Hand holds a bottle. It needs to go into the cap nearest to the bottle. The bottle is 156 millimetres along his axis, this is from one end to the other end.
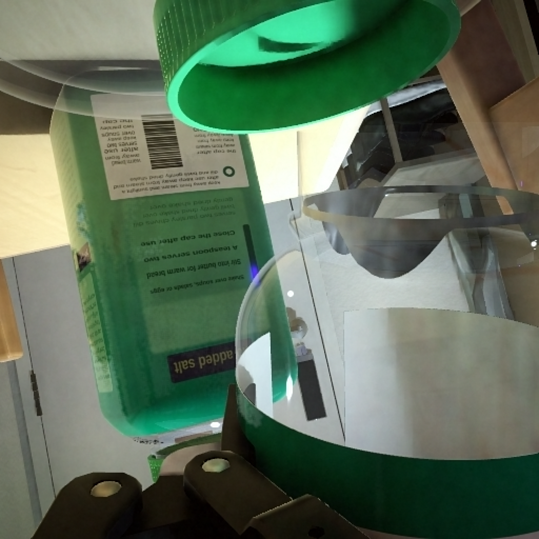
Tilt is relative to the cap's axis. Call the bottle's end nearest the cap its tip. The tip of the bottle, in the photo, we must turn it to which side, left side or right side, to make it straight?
left
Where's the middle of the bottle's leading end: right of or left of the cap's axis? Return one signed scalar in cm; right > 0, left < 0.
1.87
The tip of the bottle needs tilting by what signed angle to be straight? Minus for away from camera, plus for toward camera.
-18°
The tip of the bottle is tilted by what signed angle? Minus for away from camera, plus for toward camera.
+18°
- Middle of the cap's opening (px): (312, 73)
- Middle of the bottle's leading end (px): (423, 126)
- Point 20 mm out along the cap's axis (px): (334, 168)
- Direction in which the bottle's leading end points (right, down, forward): [-0.04, -0.97, -0.24]
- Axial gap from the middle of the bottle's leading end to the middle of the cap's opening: 1.56 cm
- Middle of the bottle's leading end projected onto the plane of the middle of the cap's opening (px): (404, 53)
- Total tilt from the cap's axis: 23 degrees
